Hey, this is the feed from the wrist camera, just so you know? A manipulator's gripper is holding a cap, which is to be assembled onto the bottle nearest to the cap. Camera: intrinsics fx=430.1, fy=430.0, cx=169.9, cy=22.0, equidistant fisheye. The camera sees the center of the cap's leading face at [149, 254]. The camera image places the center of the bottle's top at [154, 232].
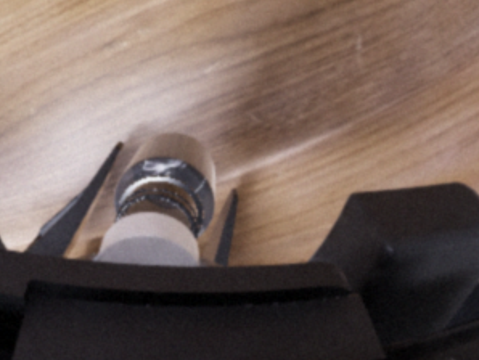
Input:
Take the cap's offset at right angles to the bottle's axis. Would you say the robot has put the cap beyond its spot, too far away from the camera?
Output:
Yes
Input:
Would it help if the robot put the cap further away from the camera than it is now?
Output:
No
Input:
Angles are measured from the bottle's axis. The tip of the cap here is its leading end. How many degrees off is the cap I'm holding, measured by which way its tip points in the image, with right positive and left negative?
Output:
-5°
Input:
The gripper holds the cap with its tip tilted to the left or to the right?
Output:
The tip is tilted to the left.
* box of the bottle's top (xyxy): [113, 195, 197, 267]
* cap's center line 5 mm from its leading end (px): [149, 260]
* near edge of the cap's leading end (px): [162, 213]
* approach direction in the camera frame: [0.10, 0.02, 0.99]
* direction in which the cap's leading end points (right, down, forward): [0.01, 0.00, 1.00]
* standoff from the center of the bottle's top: 7.4 mm
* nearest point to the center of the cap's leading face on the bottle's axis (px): [152, 241]
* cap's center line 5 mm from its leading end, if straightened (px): [147, 260]
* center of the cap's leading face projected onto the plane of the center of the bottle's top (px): [152, 245]
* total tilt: 5 degrees
